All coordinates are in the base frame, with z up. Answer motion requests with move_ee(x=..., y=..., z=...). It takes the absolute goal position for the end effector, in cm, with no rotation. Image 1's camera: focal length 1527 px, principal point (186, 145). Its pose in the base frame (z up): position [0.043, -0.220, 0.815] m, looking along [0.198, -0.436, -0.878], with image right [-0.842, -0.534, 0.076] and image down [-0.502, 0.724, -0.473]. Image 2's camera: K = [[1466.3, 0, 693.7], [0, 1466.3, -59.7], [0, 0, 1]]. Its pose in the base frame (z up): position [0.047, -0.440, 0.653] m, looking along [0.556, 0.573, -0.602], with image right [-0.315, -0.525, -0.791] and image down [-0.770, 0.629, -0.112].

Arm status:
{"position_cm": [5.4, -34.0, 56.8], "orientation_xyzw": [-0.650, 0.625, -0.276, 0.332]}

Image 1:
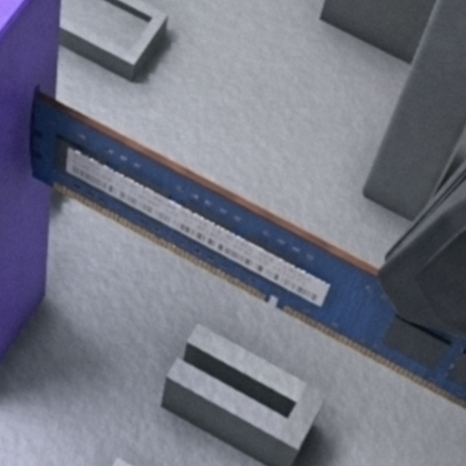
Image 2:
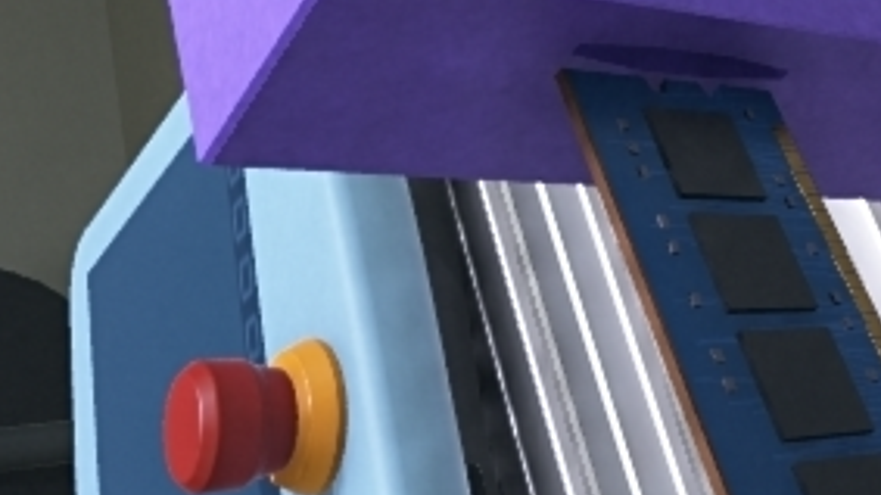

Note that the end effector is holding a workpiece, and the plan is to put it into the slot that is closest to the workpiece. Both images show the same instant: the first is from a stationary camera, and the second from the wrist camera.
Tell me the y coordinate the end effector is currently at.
-34.0 cm
